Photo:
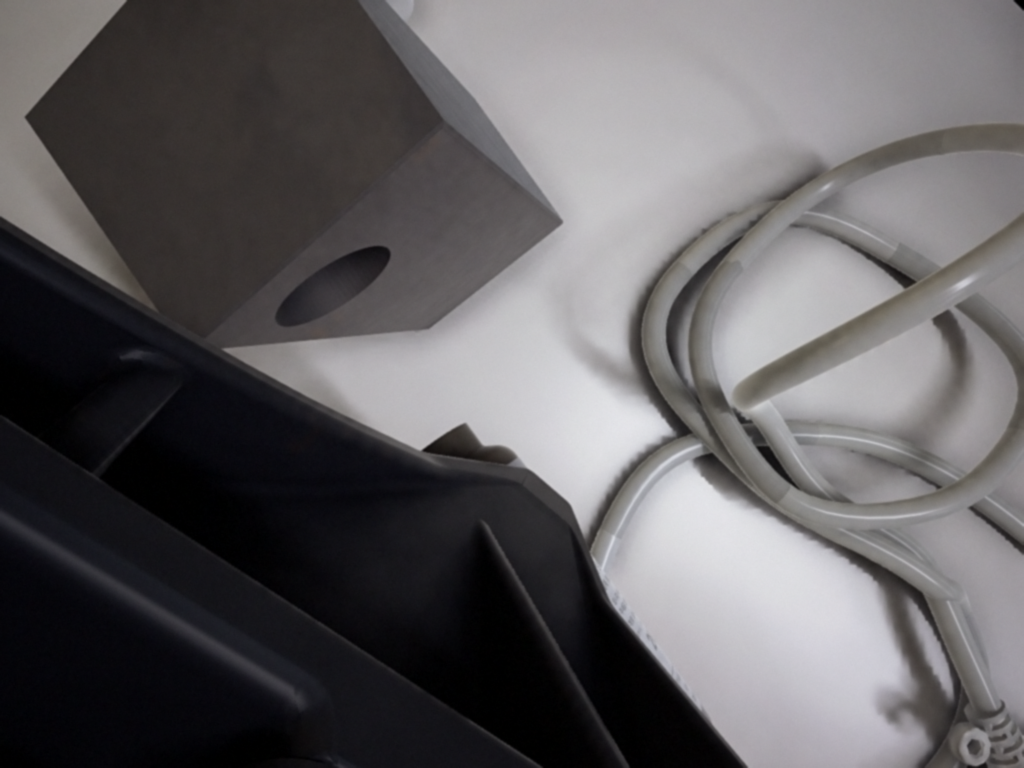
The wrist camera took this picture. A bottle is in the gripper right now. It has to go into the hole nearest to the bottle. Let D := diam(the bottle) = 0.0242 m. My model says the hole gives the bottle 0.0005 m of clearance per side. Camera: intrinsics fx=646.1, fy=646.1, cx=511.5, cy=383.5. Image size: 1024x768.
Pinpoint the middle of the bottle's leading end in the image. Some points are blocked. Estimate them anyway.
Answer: (431, 448)

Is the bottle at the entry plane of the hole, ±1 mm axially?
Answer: no

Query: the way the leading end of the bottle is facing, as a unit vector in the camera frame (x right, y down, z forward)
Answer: [-0.60, -0.80, 0.11]

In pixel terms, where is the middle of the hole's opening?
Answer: (334, 287)

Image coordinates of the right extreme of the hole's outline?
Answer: (390, 251)

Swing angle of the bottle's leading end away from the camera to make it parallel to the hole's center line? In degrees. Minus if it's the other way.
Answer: -4.4

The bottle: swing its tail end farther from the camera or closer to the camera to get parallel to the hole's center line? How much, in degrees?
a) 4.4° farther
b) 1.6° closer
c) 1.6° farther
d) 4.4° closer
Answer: a

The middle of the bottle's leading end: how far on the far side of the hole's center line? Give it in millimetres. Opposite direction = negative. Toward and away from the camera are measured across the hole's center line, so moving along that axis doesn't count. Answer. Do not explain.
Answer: -1.6

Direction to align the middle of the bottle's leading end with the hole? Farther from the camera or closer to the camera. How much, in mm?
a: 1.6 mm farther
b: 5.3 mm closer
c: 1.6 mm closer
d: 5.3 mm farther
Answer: a

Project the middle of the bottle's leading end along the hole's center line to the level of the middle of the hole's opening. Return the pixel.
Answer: (321, 292)

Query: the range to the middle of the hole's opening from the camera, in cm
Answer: 12.8 cm

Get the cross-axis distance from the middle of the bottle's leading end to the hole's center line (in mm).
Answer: 3.0
